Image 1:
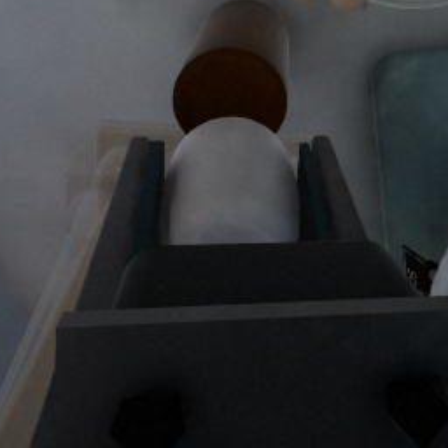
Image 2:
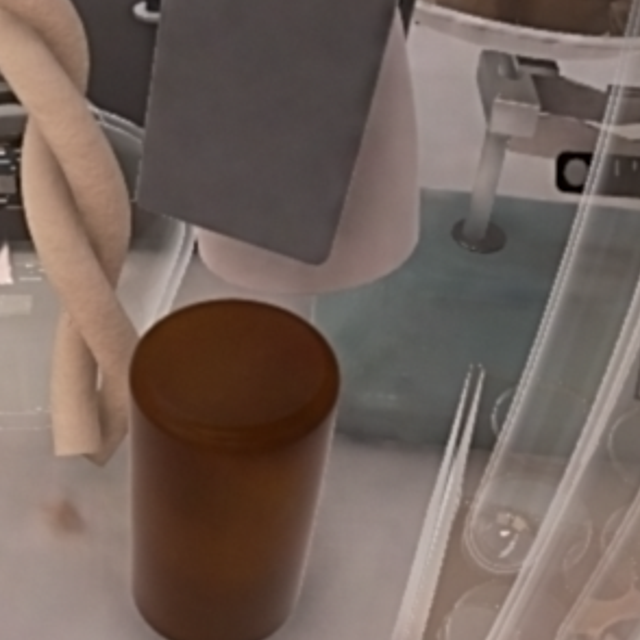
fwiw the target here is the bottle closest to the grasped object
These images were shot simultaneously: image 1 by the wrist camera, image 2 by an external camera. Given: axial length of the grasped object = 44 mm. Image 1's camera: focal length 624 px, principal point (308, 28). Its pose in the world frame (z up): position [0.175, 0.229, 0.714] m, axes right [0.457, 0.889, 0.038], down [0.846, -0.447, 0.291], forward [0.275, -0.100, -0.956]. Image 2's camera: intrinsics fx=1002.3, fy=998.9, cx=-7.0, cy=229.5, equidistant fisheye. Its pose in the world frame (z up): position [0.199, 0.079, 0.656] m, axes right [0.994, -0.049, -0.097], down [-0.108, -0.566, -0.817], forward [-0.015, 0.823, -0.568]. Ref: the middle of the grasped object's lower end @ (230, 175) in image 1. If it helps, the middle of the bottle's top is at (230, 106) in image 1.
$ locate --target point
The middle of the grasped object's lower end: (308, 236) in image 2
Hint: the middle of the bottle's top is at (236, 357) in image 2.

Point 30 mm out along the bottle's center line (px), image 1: (219, 160)
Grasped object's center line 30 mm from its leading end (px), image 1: (230, 231)
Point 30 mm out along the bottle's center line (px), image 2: (247, 183)
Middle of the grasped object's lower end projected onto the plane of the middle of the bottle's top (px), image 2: (294, 360)
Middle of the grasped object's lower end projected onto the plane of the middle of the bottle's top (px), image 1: (237, 133)
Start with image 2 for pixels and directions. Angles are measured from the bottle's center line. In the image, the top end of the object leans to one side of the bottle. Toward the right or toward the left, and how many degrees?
Toward the left, 8°
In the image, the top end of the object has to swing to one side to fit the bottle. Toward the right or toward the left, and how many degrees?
Toward the right, 8°
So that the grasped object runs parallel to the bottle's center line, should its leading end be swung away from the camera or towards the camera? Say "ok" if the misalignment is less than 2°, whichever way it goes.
Away
